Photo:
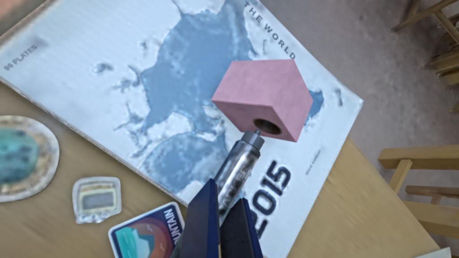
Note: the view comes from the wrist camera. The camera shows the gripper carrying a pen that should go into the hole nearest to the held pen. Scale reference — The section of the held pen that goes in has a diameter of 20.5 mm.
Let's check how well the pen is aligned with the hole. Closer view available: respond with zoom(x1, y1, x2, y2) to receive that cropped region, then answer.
zoom(150, 70, 300, 220)
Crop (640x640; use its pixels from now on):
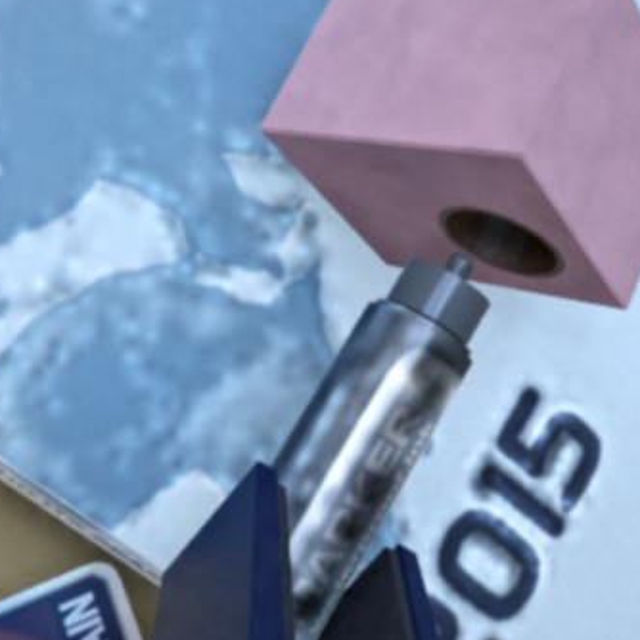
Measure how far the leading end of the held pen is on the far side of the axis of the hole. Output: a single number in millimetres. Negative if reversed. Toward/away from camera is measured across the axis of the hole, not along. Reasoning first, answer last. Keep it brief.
Leading end at [466, 253], hole at [500, 243]
Gap along the axis ≈ 8.0 mm
Pushed straight in, it lands at [484, 215]
Its miss has a component of 19.4 px toward the camera
Scale that way ≈ 2.16 px/mm
Offset = 19.4 / 2.16 = 9.0 mm
So: -9.0
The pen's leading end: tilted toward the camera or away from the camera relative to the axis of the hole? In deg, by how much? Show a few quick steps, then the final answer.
If it were straight, the pen would be seen about 69° from end-on
It's seen about 77° from end-on
Its back end leans 77 - 69 = 8° away from the camera, so its leading end points toward the camera
So: toward, 8°
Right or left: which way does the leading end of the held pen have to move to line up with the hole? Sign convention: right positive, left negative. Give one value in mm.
4.7
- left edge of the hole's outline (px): [445, 219]
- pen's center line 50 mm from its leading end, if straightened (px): [343, 521]
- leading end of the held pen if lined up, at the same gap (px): [483, 281]
